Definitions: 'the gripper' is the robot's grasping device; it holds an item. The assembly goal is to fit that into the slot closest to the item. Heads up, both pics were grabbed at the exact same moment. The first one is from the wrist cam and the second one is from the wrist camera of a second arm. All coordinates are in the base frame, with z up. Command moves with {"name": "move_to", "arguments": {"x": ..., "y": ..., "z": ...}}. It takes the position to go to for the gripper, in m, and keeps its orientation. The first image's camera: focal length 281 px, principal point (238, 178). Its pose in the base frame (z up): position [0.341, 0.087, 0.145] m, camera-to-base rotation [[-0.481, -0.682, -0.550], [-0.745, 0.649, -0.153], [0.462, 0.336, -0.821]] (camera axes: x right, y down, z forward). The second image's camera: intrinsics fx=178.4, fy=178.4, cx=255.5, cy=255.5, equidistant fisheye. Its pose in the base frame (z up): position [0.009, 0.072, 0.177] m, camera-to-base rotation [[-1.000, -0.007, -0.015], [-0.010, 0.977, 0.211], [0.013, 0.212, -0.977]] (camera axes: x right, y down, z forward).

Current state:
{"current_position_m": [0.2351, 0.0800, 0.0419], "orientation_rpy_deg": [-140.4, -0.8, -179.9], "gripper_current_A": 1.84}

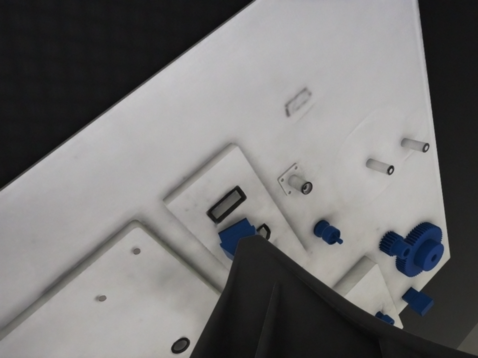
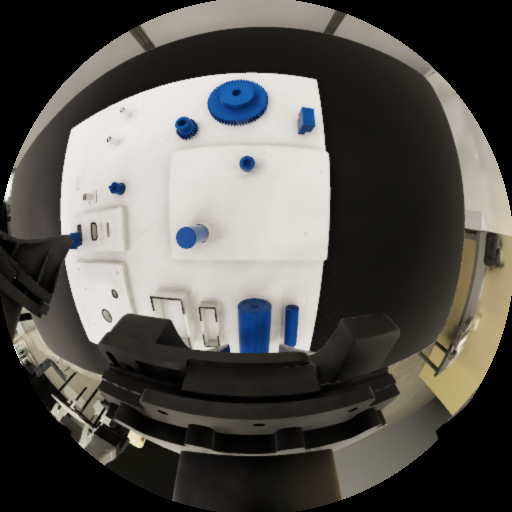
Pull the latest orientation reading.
[-140.4, -0.8, -179.9]
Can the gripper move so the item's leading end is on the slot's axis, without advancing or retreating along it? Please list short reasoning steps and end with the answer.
Now at [0.2351, 0.0800, 0.0419]
Move by [0.0107, -0.0058, 0.0000]
x: 0.2351 + 0.0107 = 0.2458
y: 0.0800 - 0.0058 = 0.0742
z: 0.0419 + 0.0000 = 0.0419
Final answer: {"name": "move_to", "arguments": {"x": 0.2458, "y": 0.0742, "z": 0.0419}}
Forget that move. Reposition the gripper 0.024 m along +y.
{"name": "move_to", "arguments": {"x": 0.2351, "y": 0.1040, "z": 0.0419}}
